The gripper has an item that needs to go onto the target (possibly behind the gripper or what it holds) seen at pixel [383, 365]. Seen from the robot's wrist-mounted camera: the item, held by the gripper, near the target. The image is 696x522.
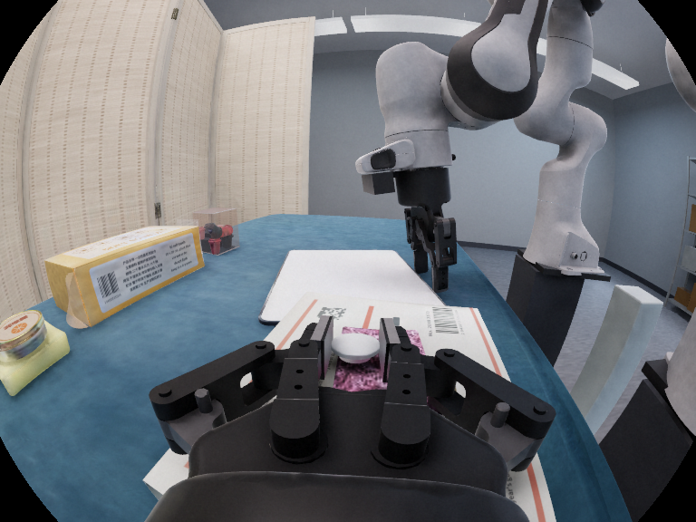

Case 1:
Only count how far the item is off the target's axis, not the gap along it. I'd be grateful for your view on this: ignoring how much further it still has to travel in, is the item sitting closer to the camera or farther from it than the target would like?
farther
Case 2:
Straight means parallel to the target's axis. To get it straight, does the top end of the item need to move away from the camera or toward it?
Toward
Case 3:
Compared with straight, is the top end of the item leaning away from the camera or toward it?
Away
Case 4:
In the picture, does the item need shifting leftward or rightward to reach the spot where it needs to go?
It needs shifting rightward.
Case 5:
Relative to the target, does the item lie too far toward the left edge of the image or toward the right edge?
It lies too far toward the left edge.
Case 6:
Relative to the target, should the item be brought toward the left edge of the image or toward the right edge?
It should be brought toward the right edge.
